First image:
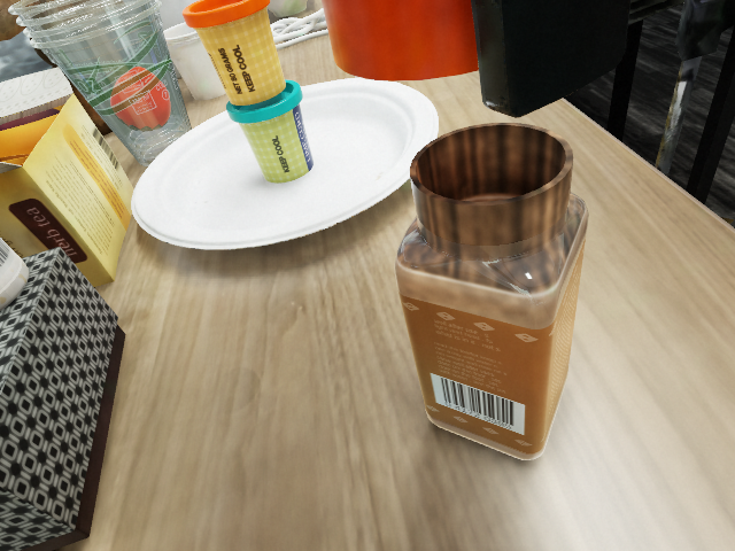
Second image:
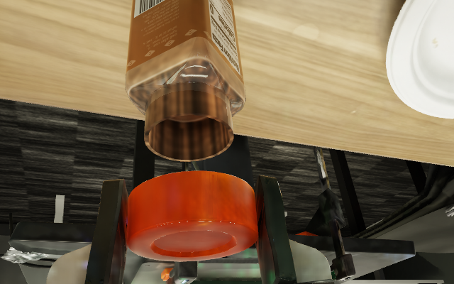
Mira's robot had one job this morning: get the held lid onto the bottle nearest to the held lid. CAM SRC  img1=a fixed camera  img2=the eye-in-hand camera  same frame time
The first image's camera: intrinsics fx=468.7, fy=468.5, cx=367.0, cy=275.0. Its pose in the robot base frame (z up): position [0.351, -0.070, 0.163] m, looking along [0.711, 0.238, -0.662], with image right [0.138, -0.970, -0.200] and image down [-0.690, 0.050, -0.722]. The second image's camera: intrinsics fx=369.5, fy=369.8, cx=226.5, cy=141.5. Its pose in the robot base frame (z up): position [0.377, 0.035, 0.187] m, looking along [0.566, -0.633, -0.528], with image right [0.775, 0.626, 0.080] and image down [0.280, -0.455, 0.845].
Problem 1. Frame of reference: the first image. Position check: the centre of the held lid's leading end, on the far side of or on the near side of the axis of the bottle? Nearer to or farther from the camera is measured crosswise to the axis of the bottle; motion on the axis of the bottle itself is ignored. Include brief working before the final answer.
The first image: leading end at [448, 32], bottle at [487, 159]
The second image: leading end at [192, 199], bottle at [189, 139]
Let g be the gap along the axis, d the offset away from the first image's camera, and s the offset to the right in the first image
s ≈ -6.6 mm
In the first image it looks 24.1 mm out along the axis: 0.86 g + 0.5 d + 0.02 s = 24.1
In the second image it looks 0.3 mm across the axis (right is positive): 0.82 d - 0.57 s = 0.3
Solving: g = 30.6 mm, d = -4.2 mm
Answer: near side

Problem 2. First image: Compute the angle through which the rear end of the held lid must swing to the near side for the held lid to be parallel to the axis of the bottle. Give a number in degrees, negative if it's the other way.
0
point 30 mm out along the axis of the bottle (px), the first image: [482, 22]
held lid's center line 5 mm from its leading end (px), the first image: [445, 3]
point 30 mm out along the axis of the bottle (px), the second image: [191, 207]
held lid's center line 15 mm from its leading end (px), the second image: [193, 241]
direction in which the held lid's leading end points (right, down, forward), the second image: [-0.08, -0.84, 0.53]
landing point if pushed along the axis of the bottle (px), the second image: [190, 129]
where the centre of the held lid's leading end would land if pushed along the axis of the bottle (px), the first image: [459, 171]
